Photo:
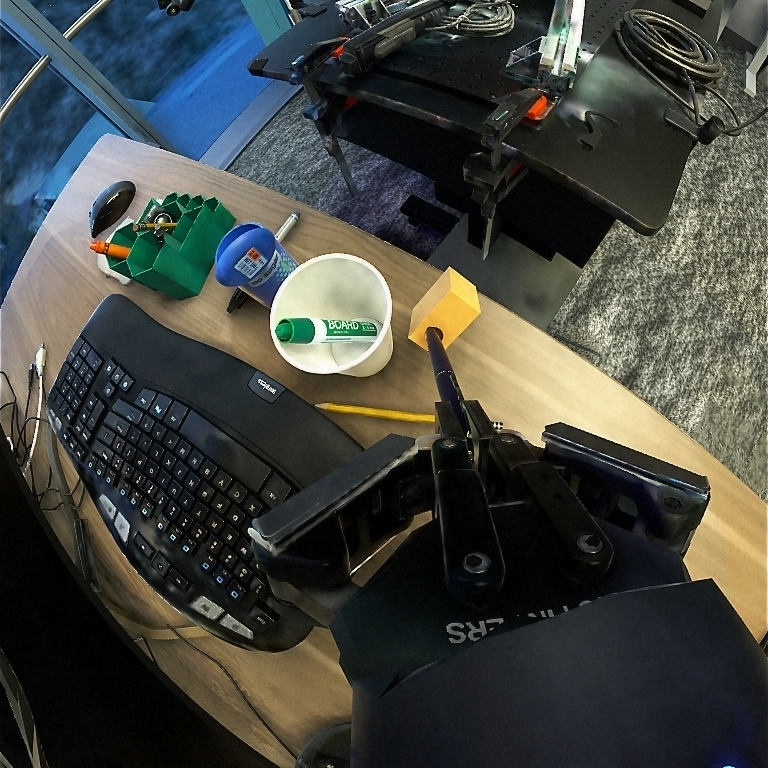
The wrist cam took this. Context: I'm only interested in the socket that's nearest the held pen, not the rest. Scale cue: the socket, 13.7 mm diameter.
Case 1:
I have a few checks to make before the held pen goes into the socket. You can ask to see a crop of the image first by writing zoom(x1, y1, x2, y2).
zoom(380, 280, 480, 380)
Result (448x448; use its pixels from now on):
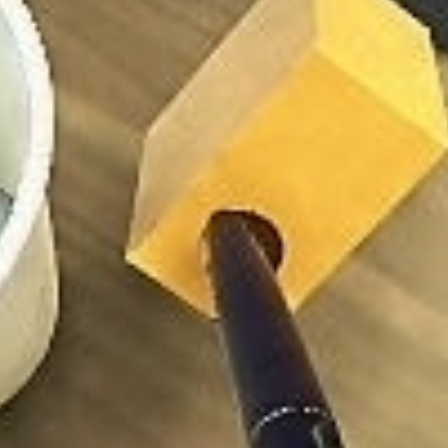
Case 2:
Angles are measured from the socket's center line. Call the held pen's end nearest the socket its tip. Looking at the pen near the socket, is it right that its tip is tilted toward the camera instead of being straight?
No
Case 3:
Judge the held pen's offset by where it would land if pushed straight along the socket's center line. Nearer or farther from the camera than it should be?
nearer
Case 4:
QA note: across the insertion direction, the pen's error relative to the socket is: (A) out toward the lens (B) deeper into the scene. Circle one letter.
A
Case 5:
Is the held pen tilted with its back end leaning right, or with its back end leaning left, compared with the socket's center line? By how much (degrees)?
right, 8°
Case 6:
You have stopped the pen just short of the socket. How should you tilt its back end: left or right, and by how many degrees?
Left, 8°
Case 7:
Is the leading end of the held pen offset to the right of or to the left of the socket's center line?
left
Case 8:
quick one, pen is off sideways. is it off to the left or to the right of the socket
to the left
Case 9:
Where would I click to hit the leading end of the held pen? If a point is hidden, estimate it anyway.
(224, 224)
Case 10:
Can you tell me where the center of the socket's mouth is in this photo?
(240, 249)
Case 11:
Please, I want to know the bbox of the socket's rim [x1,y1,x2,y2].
[197, 210, 284, 286]
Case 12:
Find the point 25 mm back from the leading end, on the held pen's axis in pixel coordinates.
(245, 289)
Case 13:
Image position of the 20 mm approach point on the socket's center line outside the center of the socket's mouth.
(237, 314)
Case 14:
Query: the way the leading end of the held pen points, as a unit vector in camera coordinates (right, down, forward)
[-0.01, -0.49, 0.87]
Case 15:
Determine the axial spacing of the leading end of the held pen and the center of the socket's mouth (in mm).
7 mm
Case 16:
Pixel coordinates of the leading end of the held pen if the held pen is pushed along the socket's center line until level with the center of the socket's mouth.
(225, 202)
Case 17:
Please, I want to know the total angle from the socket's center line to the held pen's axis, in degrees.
11°
